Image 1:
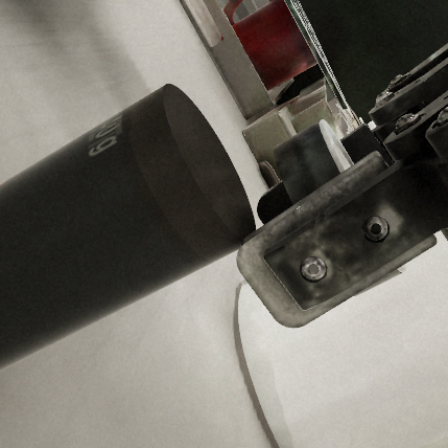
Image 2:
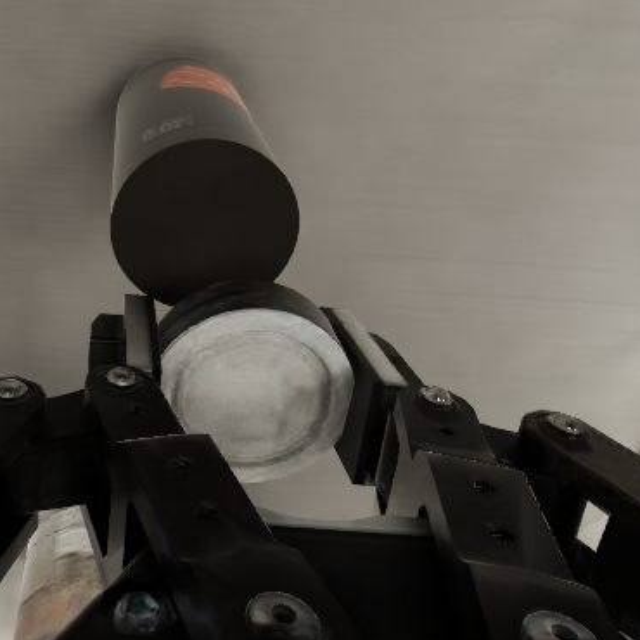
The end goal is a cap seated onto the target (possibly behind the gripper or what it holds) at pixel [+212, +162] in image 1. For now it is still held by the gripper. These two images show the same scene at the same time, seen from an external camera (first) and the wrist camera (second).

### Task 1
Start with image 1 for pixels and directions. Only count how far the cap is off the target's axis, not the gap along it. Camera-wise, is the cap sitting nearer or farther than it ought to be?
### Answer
farther
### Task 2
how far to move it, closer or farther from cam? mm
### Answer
closer, 13.2 mm
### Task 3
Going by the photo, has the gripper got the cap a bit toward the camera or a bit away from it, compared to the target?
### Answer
A bit away from the camera, 13.2 mm.
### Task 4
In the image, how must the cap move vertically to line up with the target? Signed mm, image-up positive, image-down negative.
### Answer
+23.0 mm
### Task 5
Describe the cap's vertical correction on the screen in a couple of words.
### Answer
Move it up
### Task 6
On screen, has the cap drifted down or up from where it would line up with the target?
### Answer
Down
